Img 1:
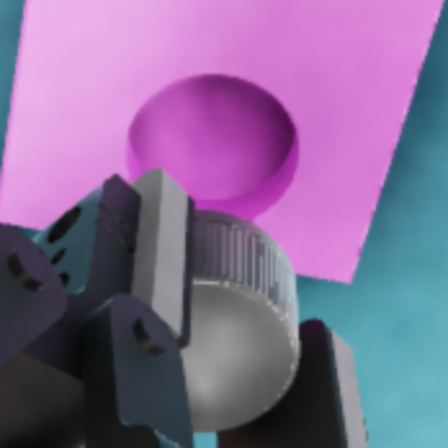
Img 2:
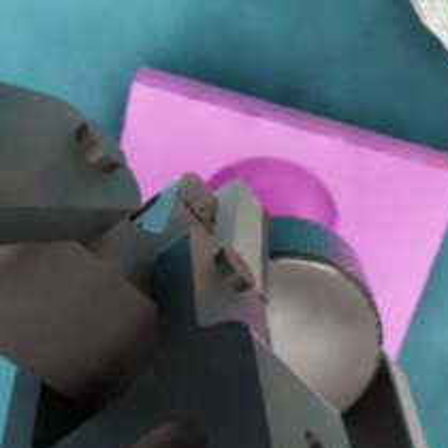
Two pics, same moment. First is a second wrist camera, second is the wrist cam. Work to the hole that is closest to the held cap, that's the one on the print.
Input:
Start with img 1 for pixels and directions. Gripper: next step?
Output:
Tilt the held cap's back end 2° towards the camera, pivoting on its leading end. Move the held cap 2.5 mm right and 2.8 mm towards the camera. Then push it straight in.
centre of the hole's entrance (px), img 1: (212, 153)
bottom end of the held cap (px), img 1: (198, 289)
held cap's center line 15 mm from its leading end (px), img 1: (195, 351)
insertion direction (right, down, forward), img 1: [0.01, -0.53, 0.85]
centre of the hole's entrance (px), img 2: (264, 230)
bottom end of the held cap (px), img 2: (279, 301)
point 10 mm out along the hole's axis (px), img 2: (264, 248)
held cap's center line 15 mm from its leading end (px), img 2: (283, 342)
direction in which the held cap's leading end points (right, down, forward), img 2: [-0.07, -0.45, 0.89]
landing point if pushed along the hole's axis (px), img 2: (277, 218)
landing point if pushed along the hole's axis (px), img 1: (198, 167)
